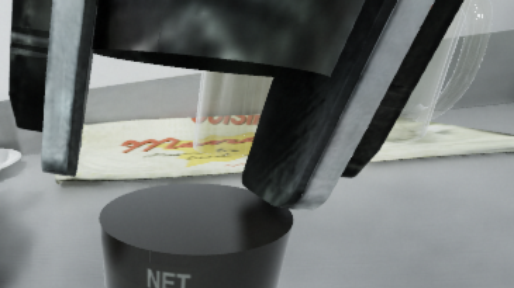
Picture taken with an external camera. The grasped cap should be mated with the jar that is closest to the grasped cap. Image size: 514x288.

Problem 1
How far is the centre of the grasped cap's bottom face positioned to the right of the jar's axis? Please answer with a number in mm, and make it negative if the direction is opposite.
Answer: 0
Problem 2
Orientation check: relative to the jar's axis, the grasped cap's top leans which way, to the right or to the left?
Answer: Right
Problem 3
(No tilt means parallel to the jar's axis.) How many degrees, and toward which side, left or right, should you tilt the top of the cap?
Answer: 13 degrees, left
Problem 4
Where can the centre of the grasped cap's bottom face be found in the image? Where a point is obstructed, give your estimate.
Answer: (198, 65)
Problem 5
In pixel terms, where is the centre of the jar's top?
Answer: (187, 210)
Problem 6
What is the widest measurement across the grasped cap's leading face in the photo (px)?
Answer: 241 px
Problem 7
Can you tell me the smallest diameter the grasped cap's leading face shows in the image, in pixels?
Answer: 14 px
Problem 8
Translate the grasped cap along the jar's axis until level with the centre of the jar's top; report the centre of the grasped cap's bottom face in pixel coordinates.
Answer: (189, 211)
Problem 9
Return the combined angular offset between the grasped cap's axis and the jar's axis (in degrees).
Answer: 14 degrees
